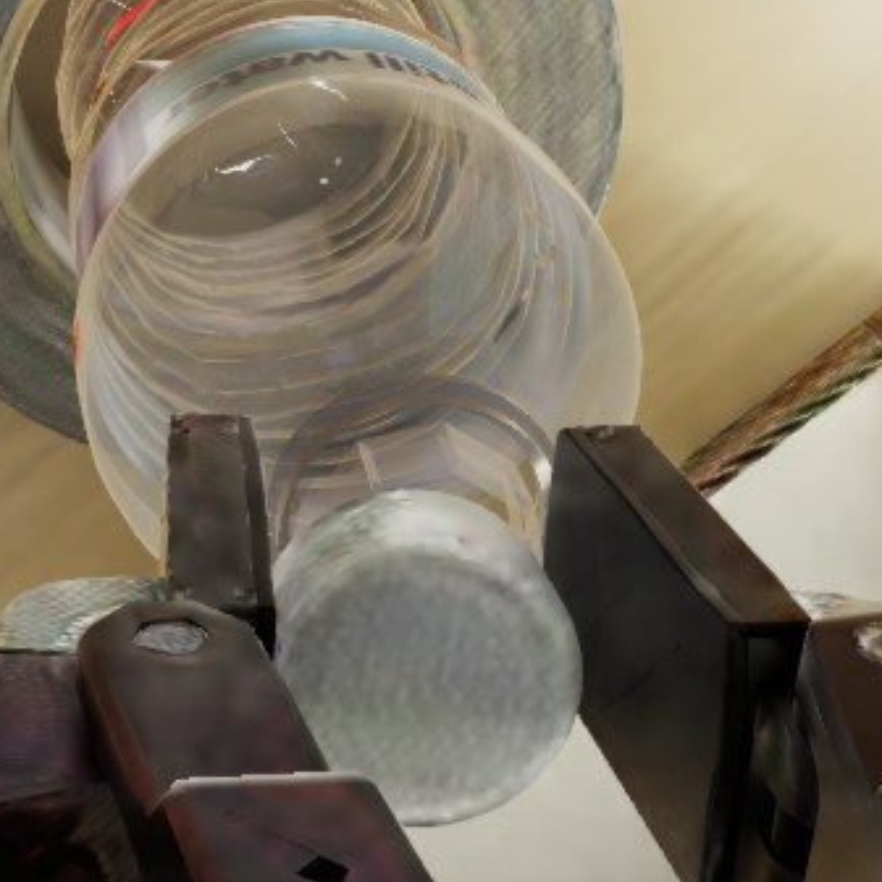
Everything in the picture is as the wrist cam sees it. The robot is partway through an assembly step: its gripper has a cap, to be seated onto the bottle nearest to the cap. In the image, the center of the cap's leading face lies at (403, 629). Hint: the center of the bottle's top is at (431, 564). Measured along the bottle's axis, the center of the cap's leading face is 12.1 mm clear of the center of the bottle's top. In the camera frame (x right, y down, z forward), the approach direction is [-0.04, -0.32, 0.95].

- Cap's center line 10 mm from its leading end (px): (427, 693)
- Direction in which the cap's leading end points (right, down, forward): [-0.06, -0.29, 0.96]
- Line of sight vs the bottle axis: 32 degrees
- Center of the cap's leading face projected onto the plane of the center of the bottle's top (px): (381, 557)
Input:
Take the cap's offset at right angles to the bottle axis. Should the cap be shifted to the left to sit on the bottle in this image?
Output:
No
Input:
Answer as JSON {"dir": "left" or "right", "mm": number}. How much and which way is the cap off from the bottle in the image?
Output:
{"dir": "left", "mm": 4}
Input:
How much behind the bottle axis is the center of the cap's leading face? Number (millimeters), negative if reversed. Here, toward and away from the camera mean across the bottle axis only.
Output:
-2
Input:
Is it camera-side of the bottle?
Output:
Yes.
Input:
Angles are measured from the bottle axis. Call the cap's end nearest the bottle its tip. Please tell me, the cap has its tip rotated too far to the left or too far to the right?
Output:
Too far to the left.
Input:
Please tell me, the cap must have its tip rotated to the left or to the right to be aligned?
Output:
To the right.
